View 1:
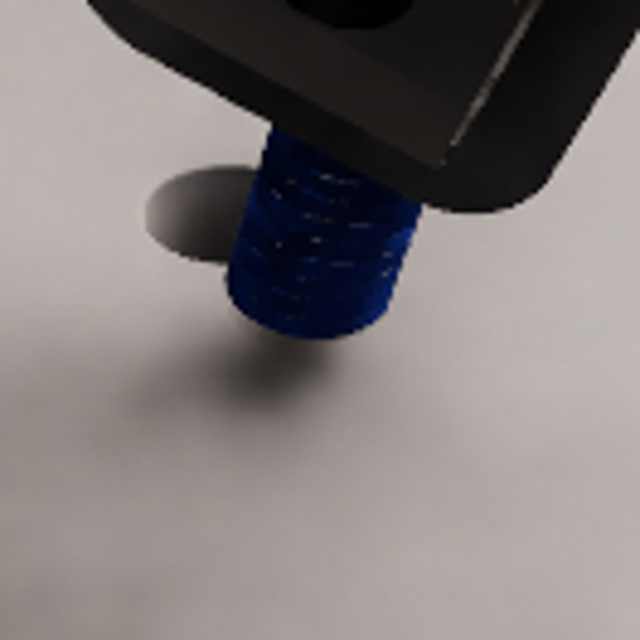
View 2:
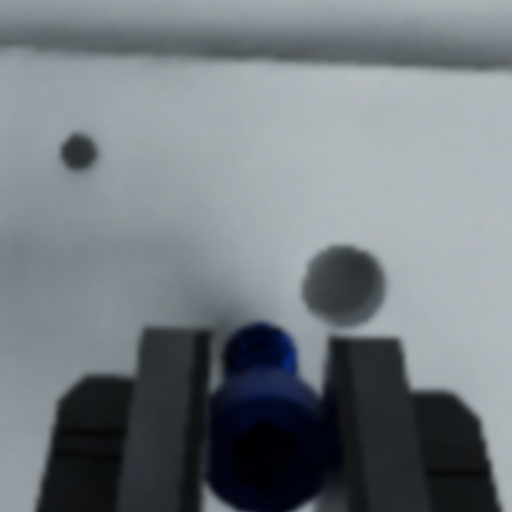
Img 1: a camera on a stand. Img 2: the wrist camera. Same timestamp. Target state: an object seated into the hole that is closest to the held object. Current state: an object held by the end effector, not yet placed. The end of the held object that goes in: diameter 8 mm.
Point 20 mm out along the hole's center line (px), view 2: [361, 312]

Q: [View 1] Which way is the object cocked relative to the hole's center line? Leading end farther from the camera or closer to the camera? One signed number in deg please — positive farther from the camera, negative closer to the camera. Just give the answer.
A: 4

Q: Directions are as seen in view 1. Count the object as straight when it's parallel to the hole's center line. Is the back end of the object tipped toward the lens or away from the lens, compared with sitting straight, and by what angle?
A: Toward the lens, 4°
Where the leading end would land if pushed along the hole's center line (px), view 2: [258, 353]

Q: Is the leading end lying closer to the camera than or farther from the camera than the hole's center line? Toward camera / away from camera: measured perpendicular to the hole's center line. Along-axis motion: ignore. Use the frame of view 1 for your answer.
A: Closer

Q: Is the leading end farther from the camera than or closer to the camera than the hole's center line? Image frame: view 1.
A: Closer
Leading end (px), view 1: [307, 291]
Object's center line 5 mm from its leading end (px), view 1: [330, 219]
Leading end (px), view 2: [259, 358]
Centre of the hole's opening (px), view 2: [343, 286]
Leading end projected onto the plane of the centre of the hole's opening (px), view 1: [302, 342]
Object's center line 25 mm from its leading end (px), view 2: [265, 445]
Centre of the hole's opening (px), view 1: [232, 212]

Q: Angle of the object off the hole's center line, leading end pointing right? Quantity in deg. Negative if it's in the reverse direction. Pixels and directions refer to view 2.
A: 1

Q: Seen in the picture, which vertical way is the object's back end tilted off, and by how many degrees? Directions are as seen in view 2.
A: Down, 10°

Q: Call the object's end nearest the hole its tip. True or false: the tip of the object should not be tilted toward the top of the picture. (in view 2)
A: True
